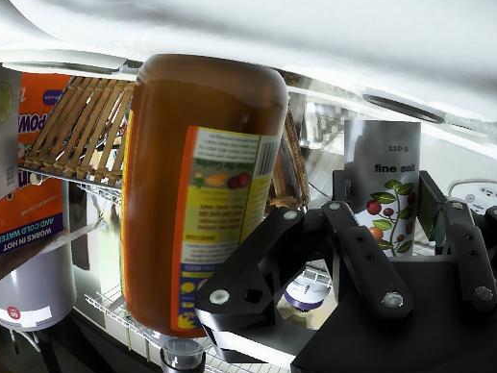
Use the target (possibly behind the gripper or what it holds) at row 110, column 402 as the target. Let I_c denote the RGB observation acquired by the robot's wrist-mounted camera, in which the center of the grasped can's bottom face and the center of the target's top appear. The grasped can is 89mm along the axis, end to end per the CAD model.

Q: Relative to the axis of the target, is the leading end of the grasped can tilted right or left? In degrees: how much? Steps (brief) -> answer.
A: Leading end at (382, 120)
50 mm back along its center line: (379, 212)
If it were straight, that would be at (355, 208)
The difference has a component of 24.4 px right
At about 1.81 px/mm, that's 24.4 / 1.81 = 13.5 mm
Its tail end leans asin(13.5 / 50) = 16° that way, so its leading end points left
Final answer: left, 16 degrees
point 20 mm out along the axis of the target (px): (390, 151)
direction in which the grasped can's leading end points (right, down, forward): [-0.01, -0.96, -0.28]
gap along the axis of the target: 6.9 mm
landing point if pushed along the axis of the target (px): (386, 108)
